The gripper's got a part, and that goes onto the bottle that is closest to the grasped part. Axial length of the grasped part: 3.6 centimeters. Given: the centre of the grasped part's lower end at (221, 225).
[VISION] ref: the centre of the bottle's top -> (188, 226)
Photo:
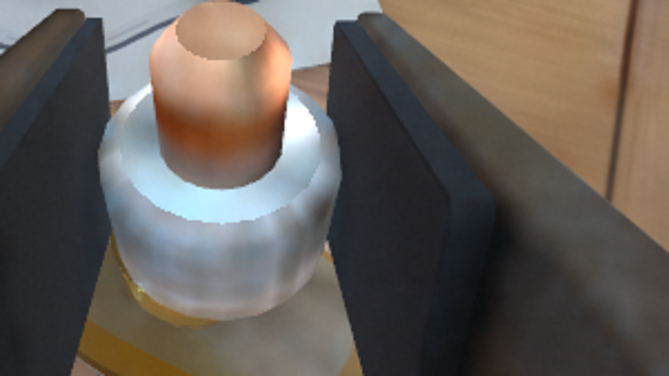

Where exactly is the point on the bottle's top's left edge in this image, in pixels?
(108, 232)

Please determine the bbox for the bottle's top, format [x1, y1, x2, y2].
[109, 156, 267, 303]

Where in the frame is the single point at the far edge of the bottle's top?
(184, 155)

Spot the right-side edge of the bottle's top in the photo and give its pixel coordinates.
(268, 221)

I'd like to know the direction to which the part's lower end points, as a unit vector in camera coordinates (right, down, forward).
[-0.02, 0.56, 0.83]

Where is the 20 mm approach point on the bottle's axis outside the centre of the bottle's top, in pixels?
(181, 170)

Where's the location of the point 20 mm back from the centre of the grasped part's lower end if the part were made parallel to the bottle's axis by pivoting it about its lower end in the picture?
(220, 164)

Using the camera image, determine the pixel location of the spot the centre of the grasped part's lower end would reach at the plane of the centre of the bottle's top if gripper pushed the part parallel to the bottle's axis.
(221, 239)

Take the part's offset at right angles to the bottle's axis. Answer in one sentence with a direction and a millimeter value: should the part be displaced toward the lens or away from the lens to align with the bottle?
It should be displaced 3 mm away from the lens.

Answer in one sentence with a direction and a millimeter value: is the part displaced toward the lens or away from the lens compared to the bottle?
It is displaced 3 mm toward the lens.

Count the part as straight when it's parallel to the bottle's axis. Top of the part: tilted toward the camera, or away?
Away

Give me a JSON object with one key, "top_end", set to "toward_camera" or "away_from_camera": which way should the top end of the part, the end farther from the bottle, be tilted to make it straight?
{"top_end": "toward_camera"}

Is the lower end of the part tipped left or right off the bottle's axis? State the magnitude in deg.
1° left

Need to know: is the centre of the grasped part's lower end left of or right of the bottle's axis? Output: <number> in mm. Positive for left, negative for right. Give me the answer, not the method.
-5

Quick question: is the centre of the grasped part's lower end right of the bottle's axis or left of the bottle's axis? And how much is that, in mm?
5 mm right
